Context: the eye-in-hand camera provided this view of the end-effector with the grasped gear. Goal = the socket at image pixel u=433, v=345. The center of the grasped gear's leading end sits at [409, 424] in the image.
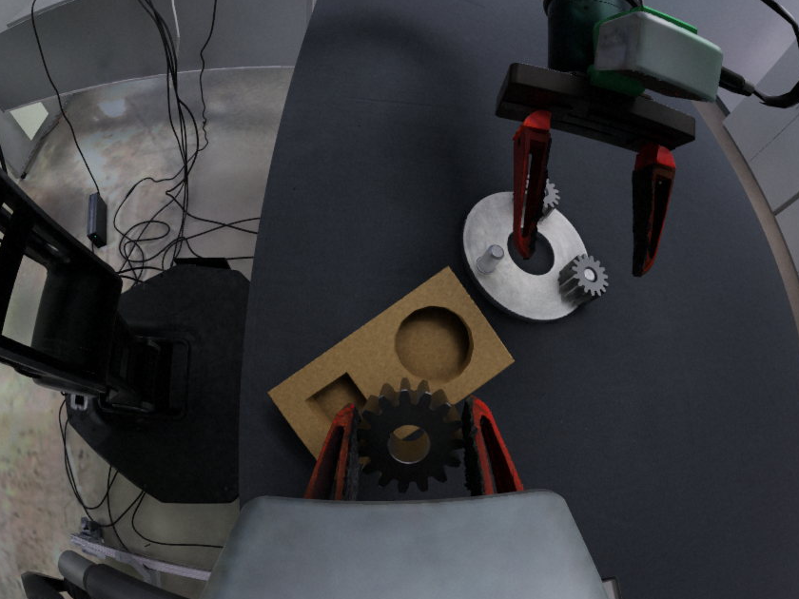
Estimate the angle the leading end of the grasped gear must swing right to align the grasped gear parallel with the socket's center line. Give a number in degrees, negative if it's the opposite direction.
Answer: 1

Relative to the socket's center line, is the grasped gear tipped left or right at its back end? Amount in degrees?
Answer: 1° right

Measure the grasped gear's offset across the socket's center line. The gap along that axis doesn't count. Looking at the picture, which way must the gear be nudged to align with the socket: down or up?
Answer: Up

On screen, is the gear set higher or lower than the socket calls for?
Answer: lower
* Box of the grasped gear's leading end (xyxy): [360, 377, 457, 468]
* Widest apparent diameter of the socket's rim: 80 px
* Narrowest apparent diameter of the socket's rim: 78 px
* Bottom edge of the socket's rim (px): [433, 385]
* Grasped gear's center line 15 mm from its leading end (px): [408, 435]
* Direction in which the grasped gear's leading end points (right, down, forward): [0.02, 0.07, 1.00]

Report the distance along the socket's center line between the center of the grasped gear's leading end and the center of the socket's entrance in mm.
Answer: Unclear from nearly end-on: probably 34 to 55 mm. A side view would help.
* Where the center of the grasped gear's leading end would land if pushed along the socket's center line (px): [409, 399]
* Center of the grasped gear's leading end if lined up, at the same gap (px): [440, 356]
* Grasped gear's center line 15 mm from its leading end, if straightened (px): [408, 436]
